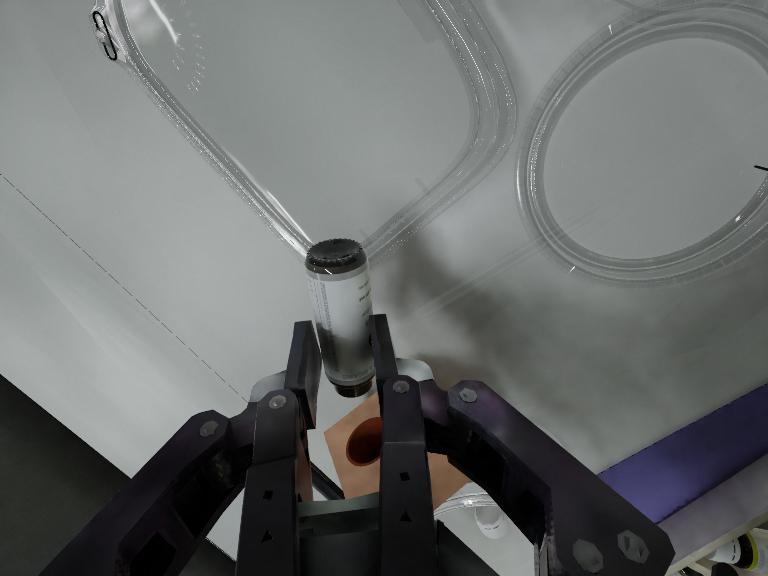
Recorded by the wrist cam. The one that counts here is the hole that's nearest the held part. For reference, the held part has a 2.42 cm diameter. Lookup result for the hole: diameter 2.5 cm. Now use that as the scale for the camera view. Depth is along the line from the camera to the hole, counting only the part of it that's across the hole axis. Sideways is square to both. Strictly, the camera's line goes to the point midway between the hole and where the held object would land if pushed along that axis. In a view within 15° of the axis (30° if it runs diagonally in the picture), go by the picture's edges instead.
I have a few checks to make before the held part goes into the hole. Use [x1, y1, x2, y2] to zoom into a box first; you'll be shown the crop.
[170, 200, 480, 510]
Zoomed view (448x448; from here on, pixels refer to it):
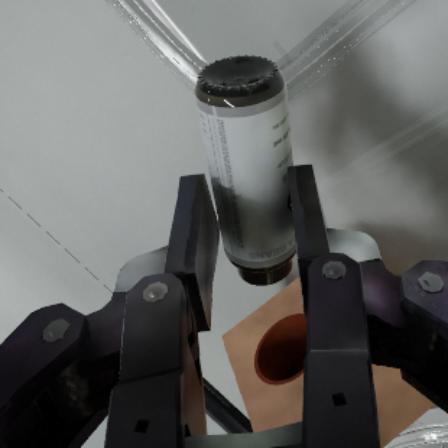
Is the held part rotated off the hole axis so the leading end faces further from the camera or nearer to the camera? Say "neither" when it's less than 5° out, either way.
further
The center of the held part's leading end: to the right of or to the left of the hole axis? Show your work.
Leading end at (265, 264), hole at (287, 347)
Gap along the axis ≈ 38.1 mm
Pushed straight in, it lands at (318, 331)
Its miss has a component of 34.5 px to the right
Scale that way ≈ 2.87 px/mm
Offset = 34.5 / 2.87 = 12.0 mm
Final answer: right
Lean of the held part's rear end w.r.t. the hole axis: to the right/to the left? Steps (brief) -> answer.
Leading end at (265, 264)
50 mm back along its center line: (247, 136)
If it were straight, that would be at (175, 152)
The difference has a component of 62.8 px to the right
At about 3.58 px/mm, that's 62.8 / 3.58 = 17.5 mm
Its rear end leans asin(17.5 / 50) = 20° that way, so its leading end points to the left
Final answer: right
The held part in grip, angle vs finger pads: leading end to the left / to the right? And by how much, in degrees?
0°
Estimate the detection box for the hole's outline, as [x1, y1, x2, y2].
[257, 317, 318, 381]
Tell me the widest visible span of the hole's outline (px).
72 px
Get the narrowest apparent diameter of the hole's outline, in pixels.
49 px
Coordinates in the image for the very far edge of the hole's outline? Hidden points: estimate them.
(273, 328)
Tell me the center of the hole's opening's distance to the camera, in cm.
21.1 cm
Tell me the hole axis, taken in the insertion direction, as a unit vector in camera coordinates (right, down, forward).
[0.47, 0.75, 0.46]
